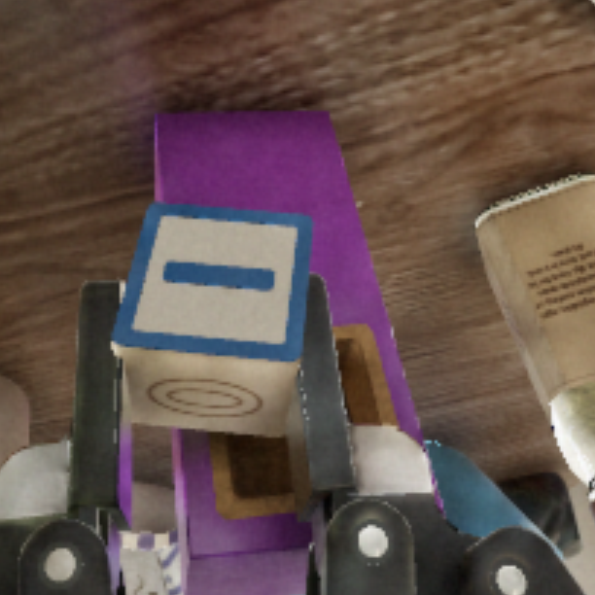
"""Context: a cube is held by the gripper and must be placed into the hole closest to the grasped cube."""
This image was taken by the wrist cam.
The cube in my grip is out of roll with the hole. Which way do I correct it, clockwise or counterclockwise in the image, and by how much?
Counterclockwise, by 14°.

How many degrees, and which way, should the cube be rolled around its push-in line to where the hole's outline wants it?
14° counterclockwise.

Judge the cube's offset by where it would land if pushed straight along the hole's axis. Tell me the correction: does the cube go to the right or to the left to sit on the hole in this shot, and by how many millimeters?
To the right, 18.2 millimeters

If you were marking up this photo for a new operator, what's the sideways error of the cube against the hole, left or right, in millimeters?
Left, 18.2 mm

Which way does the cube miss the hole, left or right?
left

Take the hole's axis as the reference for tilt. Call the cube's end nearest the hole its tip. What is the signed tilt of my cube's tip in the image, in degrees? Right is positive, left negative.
4°

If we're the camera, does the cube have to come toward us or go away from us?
toward us

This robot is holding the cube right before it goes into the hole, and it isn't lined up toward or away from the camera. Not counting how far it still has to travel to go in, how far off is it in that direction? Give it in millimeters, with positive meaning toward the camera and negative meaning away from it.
-4.2 mm

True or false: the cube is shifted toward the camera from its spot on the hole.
False
